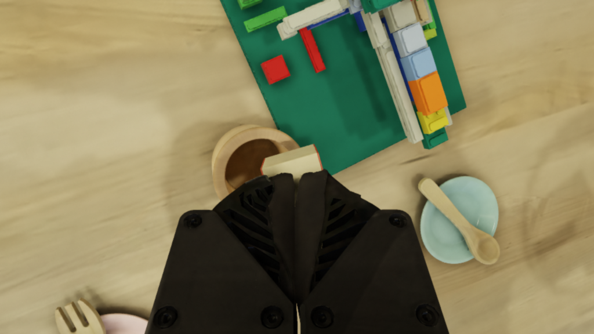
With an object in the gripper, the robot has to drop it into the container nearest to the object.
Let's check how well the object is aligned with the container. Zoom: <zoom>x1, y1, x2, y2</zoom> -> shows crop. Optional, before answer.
<zoom>170, 70, 390, 290</zoom>
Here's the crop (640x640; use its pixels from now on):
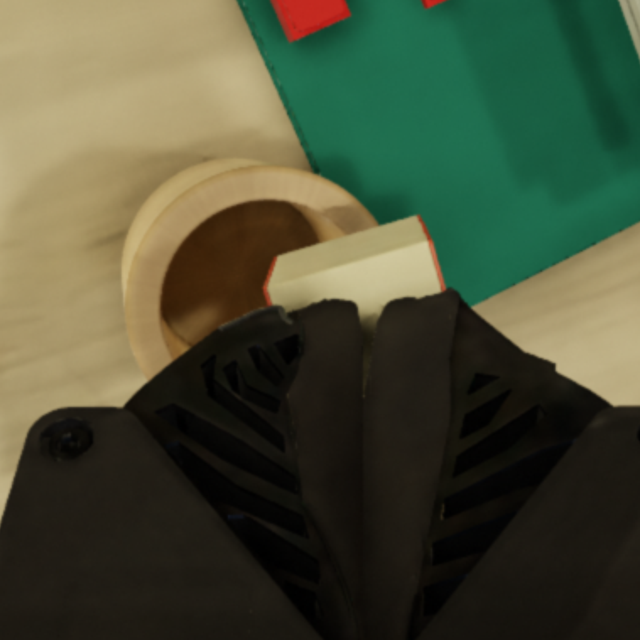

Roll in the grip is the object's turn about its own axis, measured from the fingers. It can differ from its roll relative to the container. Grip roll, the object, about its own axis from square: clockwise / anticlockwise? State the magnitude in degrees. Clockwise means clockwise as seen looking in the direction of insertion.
anticlockwise, 16°

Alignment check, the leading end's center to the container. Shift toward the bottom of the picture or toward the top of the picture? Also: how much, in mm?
down, 1.9 mm

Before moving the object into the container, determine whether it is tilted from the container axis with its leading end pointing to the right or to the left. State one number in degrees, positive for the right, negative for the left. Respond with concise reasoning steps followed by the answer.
Leading end at x=367, y=303
20 mm back along its center line: x=369, y=329
If it were straight, that would be at x=393, y=321
The difference has a component of 23.6 px to the left
At about 5.32 px/mm, that's 23.6 / 5.32 = 4.4 mm
Its tail end leans asin(4.4 / 20) = 13° that way, so its leading end points to the right
Answer: 13

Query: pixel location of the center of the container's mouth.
x=268, y=305

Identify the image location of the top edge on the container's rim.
x=266, y=199

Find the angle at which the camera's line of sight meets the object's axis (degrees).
14°

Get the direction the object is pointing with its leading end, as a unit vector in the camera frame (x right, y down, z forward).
[-0.02, -0.21, 0.98]

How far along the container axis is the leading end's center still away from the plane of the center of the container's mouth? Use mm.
Can't tell exactly from nearly end-on: about 1 to 24 mm. A side view would help.

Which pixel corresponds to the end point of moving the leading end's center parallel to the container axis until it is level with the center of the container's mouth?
x=352, y=293
